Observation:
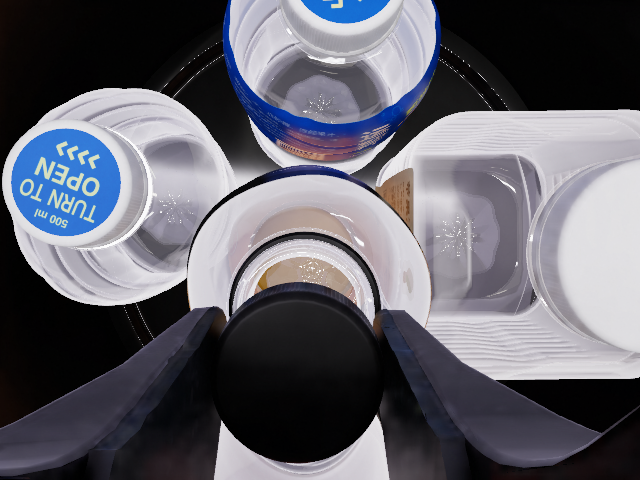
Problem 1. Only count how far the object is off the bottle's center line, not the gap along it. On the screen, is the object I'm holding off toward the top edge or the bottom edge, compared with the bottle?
bottom
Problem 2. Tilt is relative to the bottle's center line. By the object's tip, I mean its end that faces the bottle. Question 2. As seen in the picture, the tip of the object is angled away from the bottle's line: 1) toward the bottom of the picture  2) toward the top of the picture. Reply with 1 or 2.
2
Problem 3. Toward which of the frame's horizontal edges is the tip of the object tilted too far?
Toward the top edge
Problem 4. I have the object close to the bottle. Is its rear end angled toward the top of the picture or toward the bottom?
Bottom
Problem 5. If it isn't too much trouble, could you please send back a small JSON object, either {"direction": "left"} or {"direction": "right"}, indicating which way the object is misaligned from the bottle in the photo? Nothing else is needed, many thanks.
{"direction": "left"}
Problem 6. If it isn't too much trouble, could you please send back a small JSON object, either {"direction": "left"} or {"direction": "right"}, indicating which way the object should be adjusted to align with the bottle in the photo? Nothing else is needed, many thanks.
{"direction": "right"}
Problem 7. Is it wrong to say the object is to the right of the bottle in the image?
Yes
